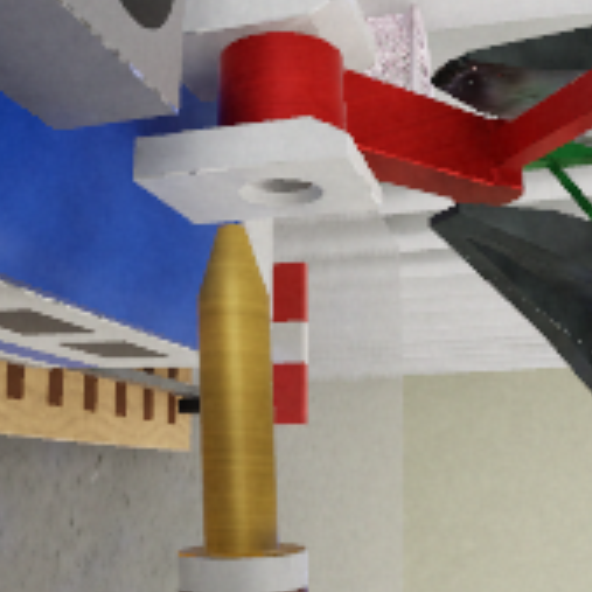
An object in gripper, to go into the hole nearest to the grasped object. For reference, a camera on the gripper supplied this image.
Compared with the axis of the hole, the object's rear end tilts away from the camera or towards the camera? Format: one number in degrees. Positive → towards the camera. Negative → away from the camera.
-0.4
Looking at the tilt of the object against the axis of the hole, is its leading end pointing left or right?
Left
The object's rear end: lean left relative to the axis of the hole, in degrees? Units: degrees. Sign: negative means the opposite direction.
-3.9
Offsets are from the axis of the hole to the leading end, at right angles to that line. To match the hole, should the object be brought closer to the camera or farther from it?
Farther
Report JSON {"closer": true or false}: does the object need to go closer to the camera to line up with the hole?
{"closer": false}
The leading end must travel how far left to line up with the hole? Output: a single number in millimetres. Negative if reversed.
-6.1
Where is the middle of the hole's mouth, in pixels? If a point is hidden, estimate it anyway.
x=282, y=191
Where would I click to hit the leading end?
x=231, y=228
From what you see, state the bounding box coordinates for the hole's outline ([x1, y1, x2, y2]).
[245, 179, 319, 203]
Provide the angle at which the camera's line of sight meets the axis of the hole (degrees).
71.7
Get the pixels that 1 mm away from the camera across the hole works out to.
2.3
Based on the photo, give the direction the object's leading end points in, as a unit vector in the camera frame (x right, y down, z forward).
[-0.04, -0.97, 0.25]
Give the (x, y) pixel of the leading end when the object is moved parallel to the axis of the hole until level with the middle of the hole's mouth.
x=235, y=142
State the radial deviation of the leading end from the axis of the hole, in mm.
18.6
